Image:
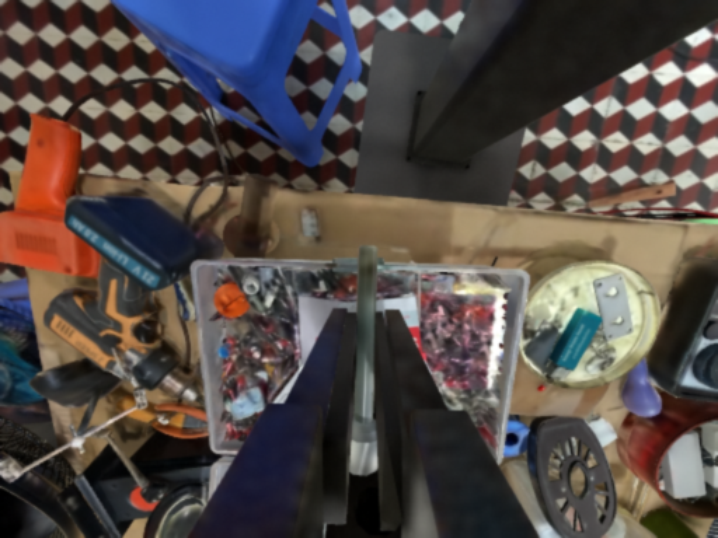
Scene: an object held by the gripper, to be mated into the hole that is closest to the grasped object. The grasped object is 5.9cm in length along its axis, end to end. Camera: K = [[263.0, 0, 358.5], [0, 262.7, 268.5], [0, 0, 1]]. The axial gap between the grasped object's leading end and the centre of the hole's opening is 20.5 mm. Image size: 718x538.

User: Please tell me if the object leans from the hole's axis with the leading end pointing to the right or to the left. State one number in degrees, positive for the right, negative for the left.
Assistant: 1
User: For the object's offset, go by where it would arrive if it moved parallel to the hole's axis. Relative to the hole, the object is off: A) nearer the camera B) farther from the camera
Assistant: A
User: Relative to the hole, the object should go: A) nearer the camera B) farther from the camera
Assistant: B
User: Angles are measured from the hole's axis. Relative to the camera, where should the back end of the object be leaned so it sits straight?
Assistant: Toward the camera
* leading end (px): (360, 464)
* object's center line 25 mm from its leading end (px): (365, 373)
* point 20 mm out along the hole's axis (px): (381, 453)
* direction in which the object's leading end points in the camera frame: [-0.05, 1.00, 0.05]
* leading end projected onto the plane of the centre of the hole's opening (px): (356, 524)
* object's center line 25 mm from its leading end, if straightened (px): (365, 381)
